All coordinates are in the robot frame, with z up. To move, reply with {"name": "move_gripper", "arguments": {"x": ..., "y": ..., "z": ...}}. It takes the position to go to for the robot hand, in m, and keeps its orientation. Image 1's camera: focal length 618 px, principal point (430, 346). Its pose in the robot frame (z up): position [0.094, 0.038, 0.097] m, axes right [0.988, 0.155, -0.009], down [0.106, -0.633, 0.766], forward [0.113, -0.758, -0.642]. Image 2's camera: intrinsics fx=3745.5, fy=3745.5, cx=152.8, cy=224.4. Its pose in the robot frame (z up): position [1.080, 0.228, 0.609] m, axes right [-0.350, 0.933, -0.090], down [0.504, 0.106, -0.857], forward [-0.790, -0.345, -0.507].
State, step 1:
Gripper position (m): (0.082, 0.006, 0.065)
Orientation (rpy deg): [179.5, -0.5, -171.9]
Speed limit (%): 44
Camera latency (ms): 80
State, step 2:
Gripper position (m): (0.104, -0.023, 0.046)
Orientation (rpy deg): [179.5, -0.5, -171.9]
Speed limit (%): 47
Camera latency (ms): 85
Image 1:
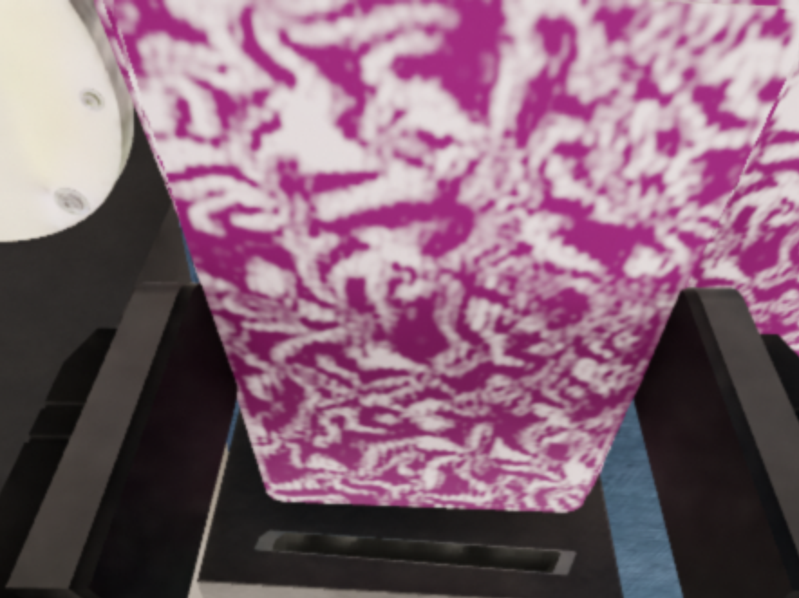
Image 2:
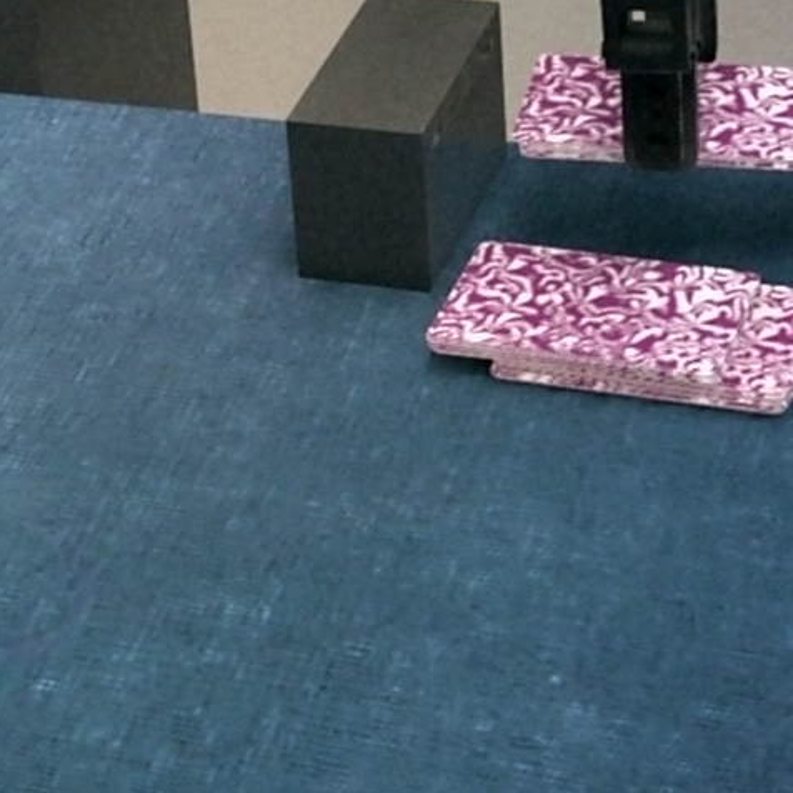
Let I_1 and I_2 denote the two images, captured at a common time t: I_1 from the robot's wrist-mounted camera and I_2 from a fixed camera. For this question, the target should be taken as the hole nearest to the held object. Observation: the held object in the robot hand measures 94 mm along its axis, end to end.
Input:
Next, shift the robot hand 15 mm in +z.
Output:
{"name": "move_gripper", "arguments": {"x": 0.104, "y": -0.023, "z": 0.061}}

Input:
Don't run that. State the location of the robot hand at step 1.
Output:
(0.082, 0.006, 0.065)

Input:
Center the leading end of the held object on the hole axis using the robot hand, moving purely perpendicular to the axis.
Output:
{"name": "move_gripper", "arguments": {"x": 0.104, "y": -0.023, "z": 0.049}}
